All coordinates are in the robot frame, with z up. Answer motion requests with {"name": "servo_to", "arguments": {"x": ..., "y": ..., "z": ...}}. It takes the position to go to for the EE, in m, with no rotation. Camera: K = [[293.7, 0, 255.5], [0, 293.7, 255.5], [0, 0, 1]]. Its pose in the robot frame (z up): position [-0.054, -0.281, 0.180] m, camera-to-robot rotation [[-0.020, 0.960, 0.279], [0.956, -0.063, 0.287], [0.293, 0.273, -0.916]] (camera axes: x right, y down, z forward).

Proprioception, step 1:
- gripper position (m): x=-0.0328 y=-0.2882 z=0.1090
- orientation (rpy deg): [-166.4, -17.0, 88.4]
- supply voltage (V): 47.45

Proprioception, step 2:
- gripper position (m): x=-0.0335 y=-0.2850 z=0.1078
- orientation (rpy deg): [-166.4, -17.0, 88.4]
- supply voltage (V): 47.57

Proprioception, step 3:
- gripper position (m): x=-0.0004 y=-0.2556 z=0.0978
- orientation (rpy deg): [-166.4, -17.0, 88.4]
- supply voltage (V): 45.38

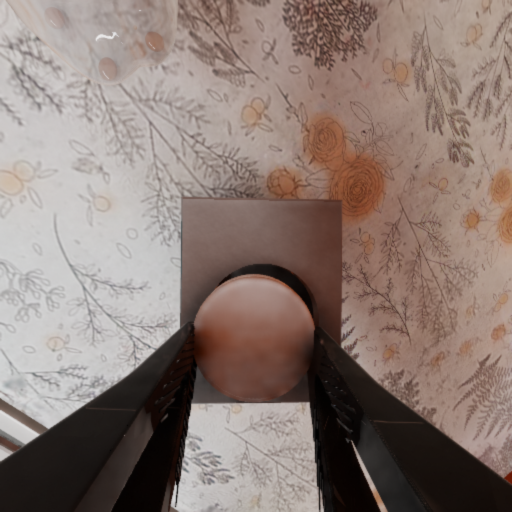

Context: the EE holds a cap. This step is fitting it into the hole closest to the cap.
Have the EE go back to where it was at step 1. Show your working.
Now at x=-0.0004 y=-0.2556 z=0.0978
Move by x=-0.0324 y=-0.0326 z=0.0112
x: -0.0004 - 0.0324 = -0.0328
y: -0.2556 - 0.0326 = -0.2882
z: 0.0978 + 0.0112 = 0.1090
Answer: {"name": "servo_to", "arguments": {"x": -0.0328, "y": -0.2882, "z": 0.1090}}
